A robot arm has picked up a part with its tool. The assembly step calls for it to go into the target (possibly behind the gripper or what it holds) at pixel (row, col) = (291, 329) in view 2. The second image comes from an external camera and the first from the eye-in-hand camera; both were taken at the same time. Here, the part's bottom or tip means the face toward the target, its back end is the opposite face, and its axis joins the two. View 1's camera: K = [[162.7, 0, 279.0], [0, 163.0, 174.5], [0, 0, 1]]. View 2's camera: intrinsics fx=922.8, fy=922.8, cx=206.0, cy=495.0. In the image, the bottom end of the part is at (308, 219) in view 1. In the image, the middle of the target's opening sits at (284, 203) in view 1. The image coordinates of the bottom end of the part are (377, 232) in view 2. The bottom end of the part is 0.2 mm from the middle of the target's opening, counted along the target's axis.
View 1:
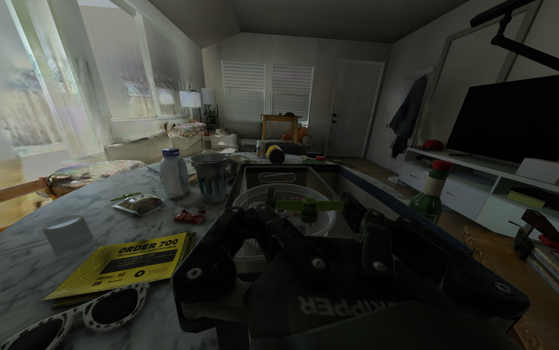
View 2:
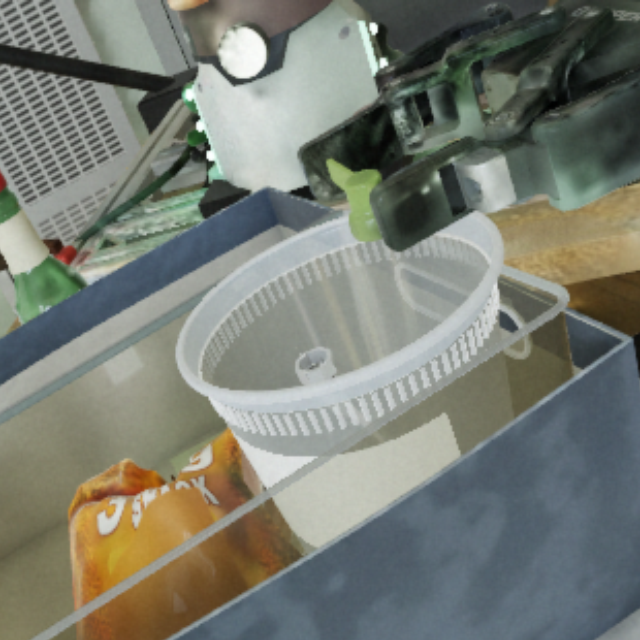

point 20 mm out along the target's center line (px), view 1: (285, 187)
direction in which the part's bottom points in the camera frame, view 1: [-0.02, 0.93, 0.37]
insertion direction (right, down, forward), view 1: [-0.04, 0.93, 0.35]
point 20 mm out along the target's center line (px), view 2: (309, 239)
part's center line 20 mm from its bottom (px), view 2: (362, 182)
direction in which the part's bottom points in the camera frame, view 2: [0.37, 0.72, 0.59]
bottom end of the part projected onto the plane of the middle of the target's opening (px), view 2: (377, 233)
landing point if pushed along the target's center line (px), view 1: (308, 219)
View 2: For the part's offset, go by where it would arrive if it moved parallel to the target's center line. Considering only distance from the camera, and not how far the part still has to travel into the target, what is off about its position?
It is too far from the camera
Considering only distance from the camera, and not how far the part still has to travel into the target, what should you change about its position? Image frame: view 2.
Move it closer to the camera
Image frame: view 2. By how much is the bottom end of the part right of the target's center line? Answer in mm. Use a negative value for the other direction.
22.3
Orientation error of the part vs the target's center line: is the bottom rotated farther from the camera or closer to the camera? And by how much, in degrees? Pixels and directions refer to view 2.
farther, 1°
